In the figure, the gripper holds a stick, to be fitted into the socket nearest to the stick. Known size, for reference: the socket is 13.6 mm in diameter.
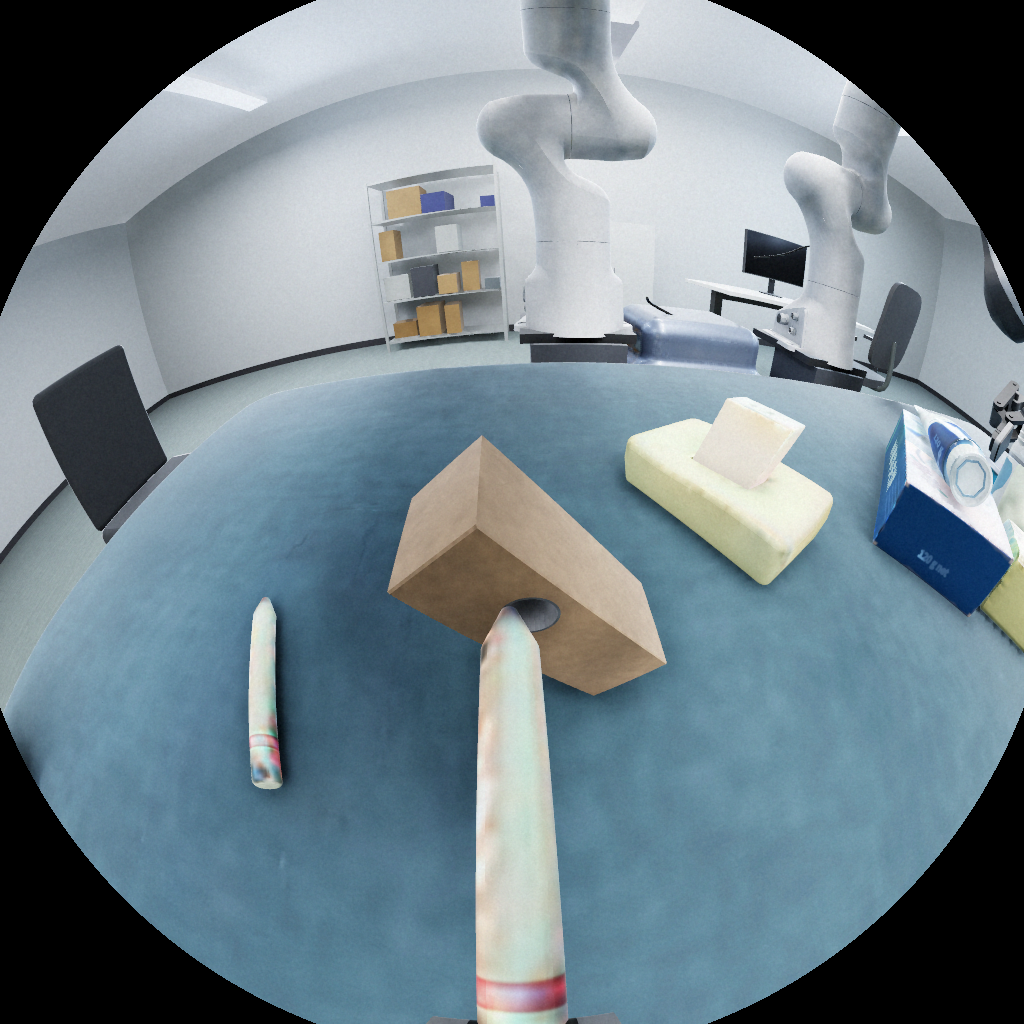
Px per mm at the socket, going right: 4.2

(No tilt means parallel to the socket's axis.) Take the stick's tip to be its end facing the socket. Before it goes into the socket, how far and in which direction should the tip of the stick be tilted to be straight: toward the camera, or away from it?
6° toward the camera

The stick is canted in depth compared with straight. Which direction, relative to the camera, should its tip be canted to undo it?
Toward the camera
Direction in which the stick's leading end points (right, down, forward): [-0.03, -0.55, 0.84]
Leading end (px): (508, 610)
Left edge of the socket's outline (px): (501, 617)
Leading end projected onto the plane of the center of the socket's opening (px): (508, 603)
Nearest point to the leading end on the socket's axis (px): (530, 623)
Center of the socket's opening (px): (529, 616)

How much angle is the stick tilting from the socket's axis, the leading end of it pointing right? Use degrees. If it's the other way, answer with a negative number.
0

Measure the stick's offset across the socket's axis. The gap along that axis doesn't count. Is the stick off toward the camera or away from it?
toward

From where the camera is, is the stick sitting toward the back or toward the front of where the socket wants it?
front
